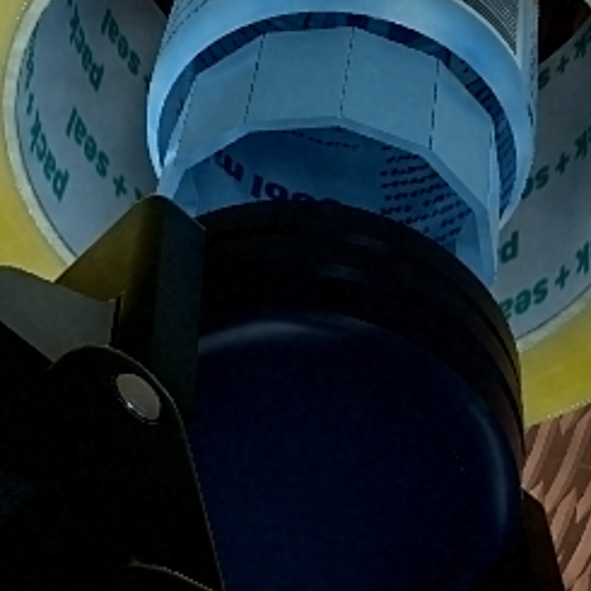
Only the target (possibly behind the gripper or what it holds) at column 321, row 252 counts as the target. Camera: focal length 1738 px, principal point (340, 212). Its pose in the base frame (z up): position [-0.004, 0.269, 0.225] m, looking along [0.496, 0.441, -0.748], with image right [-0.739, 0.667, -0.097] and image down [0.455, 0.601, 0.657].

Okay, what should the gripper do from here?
Swing the held cap's back end 9° away from the camera, pivoting on its leading end. Then push it straight on.
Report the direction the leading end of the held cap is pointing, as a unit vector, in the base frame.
[0.11, 0.10, -0.99]
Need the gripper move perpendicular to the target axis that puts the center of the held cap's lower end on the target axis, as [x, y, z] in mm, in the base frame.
[0.1, -0.3, 0.0]
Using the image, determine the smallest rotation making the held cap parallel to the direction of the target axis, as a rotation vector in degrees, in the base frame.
[-6, 7, 0]
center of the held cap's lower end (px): (304, 378)
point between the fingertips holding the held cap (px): (286, 404)
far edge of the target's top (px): (302, 372)
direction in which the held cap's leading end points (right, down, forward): [0.08, -0.54, 0.84]
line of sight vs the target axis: 43°
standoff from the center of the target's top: 19 mm
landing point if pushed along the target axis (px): (323, 254)
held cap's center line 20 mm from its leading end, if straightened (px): (281, 530)
